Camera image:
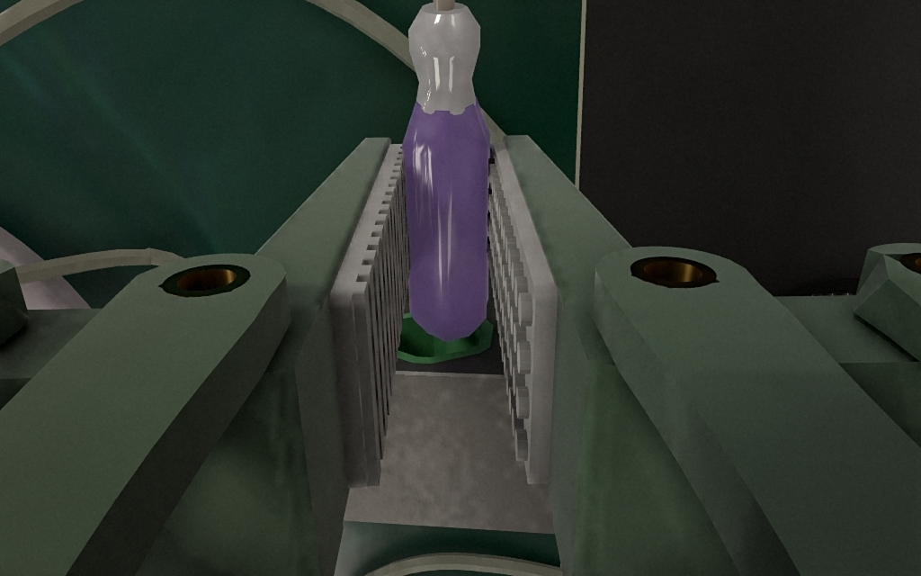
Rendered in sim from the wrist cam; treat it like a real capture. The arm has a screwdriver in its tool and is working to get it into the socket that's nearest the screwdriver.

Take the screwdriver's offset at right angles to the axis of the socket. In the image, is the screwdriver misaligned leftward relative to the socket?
No

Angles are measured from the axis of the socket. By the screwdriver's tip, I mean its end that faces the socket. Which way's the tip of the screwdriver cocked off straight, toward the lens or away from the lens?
Away

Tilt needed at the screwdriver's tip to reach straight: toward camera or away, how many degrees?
Toward, 16°

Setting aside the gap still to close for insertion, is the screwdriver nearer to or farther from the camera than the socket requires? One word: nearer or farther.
nearer

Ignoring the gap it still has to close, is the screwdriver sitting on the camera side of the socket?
Yes
